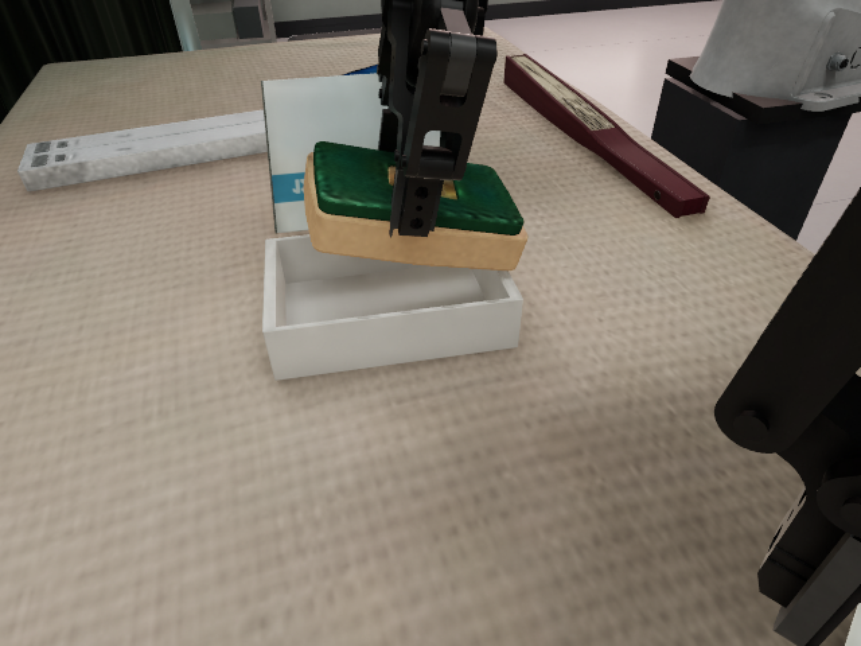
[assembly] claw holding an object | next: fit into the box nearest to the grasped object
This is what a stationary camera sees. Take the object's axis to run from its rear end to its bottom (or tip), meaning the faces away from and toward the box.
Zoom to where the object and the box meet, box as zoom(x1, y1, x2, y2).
zoom(180, 0, 640, 460)
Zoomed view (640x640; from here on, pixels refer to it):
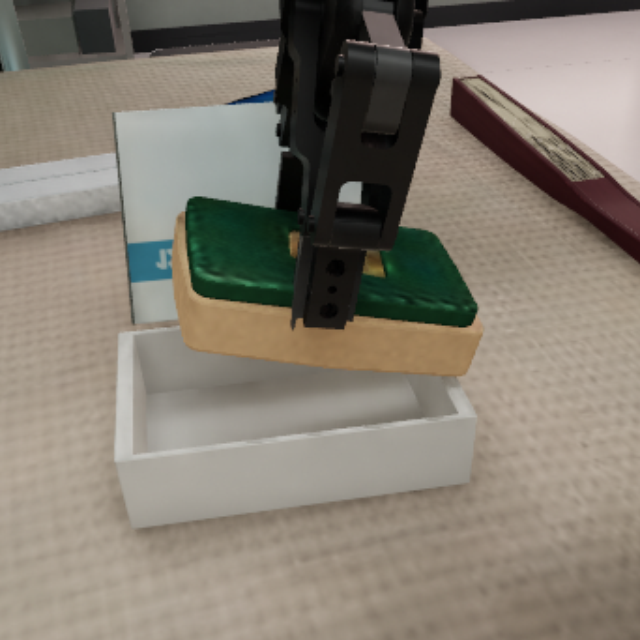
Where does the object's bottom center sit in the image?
(316, 318)
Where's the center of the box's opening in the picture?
(285, 369)
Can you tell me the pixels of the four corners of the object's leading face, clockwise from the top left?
(170, 256), (428, 290), (471, 383), (173, 355)
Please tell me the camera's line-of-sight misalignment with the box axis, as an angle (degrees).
56°
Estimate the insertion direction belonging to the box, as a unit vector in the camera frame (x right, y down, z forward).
[0.01, 0.77, 0.64]
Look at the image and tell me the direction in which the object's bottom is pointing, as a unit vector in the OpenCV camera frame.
[-0.23, 0.75, 0.62]
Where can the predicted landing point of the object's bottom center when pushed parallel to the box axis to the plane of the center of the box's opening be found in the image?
(318, 362)
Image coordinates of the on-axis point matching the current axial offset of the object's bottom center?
(282, 325)
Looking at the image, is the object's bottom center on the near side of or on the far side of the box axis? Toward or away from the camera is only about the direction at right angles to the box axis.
far side
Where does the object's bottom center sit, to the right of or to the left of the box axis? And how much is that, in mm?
right, 13.8 mm
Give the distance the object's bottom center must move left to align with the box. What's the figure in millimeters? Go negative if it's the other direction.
13.8
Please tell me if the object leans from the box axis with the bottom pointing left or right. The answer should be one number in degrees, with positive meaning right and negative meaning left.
-14
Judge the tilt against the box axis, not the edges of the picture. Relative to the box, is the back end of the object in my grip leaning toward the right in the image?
Yes
